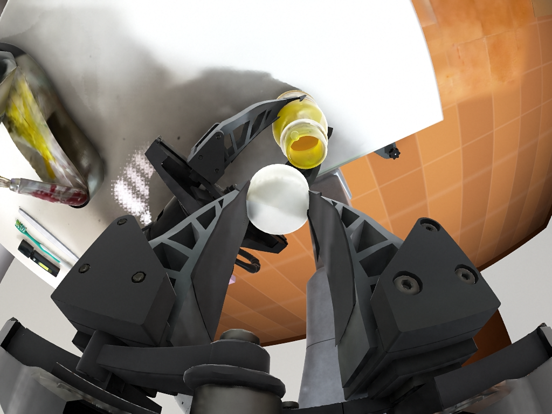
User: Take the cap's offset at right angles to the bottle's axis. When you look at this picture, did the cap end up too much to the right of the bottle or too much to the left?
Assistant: left
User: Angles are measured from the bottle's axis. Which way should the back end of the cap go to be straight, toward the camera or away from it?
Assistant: Away from the camera, by 13°.
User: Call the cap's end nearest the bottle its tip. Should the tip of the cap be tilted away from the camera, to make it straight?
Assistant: No
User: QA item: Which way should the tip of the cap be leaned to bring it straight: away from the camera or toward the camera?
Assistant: The tip should be leaned 13° toward the camera.
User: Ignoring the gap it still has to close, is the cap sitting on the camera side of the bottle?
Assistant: No
